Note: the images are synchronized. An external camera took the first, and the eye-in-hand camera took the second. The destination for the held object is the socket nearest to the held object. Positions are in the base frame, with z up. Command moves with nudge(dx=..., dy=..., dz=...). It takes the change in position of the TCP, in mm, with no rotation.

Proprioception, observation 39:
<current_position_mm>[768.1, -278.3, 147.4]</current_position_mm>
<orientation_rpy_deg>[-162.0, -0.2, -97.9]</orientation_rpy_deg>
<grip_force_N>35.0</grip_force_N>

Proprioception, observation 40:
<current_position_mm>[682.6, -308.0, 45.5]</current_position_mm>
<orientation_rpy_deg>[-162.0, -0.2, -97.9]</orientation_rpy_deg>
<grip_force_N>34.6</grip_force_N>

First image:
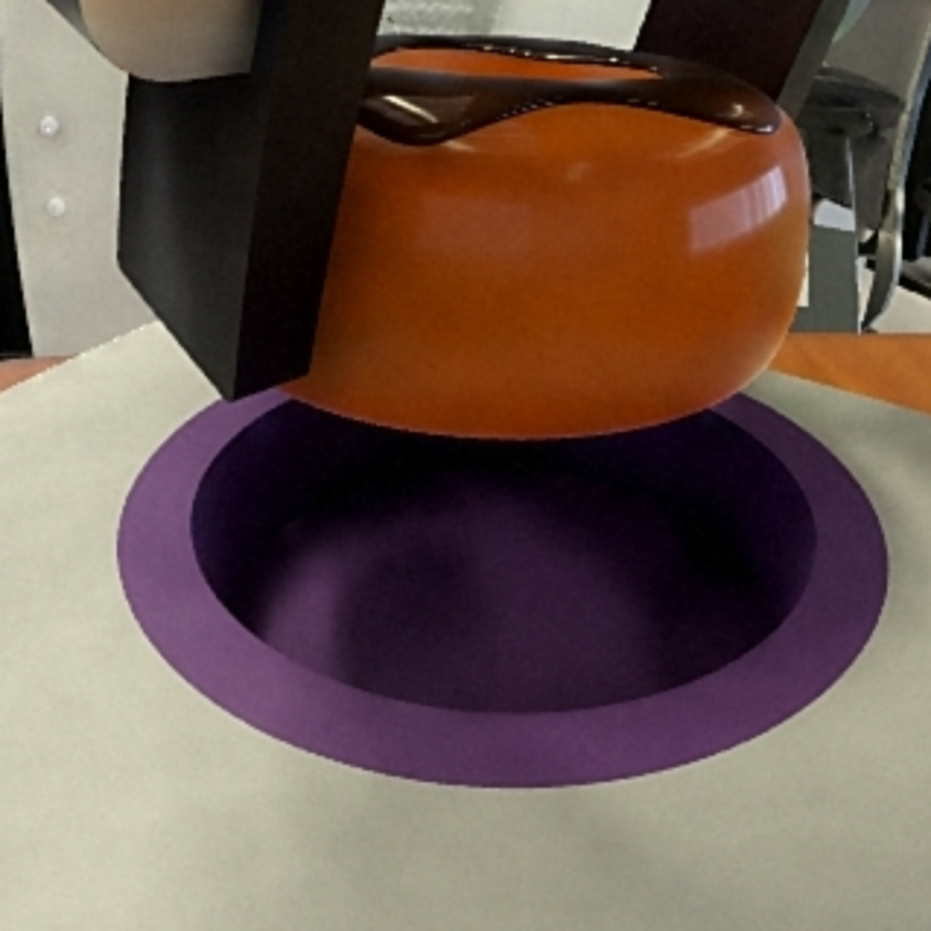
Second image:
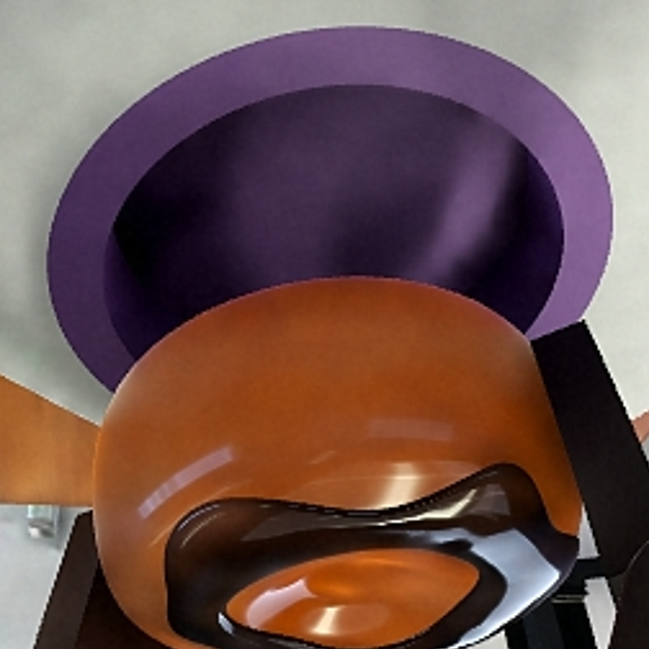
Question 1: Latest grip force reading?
34.6 N
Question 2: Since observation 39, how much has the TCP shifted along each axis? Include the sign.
[-85.5, -29.7, -101.9]
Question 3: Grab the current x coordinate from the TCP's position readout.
682.6
